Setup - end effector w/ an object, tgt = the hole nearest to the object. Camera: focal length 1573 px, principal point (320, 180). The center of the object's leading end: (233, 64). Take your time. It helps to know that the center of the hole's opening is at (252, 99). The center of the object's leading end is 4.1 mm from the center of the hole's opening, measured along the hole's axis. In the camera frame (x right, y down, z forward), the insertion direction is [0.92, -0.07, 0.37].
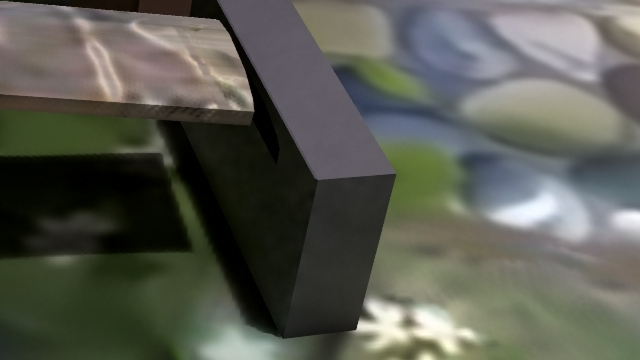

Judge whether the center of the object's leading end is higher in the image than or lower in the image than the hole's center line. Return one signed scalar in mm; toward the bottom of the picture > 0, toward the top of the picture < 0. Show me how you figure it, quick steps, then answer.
Leading end at (233, 64), hole at (252, 99)
Gap along the axis ≈ 4.1 mm
Pushed straight in, it lands at (247, 64)
Its miss has a component of 35.9 px toward the top of the picture
Scale that way ≈ 3.55 px/mm
Offset = 35.9 / 3.55 = 10.1 mm
So: -10.1
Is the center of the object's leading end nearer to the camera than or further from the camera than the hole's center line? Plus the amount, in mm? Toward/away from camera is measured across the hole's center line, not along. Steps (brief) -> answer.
Leading end at (233, 64), hole at (252, 99)
Gap along the axis ≈ 4.1 mm
Pushed straight in, it lands at (247, 64)
Its miss has a component of 2.9 px further from the camera
Scale that way ≈ 1.19 px/mm
Offset = 2.9 / 1.19 = 2.4 mm
So: 2.4 mm further
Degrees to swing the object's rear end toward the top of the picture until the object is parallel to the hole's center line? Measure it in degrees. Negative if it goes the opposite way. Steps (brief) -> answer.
Leading end at (233, 64)
50 mm back along its center line: (58, 51)
If it were straight, that would be at (58, 73)
The difference has a component of 22.2 px toward the top of the picture
At about 3.72 px/mm, that's 22.2 / 3.72 = 6.0 mm
Its rear end leans asin(6.0 / 50) = 7° that way, so its leading end points toward the bottom of the picture
So: -7
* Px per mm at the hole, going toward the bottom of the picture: 3.6
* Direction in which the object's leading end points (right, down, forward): [0.92, 0.04, 0.38]
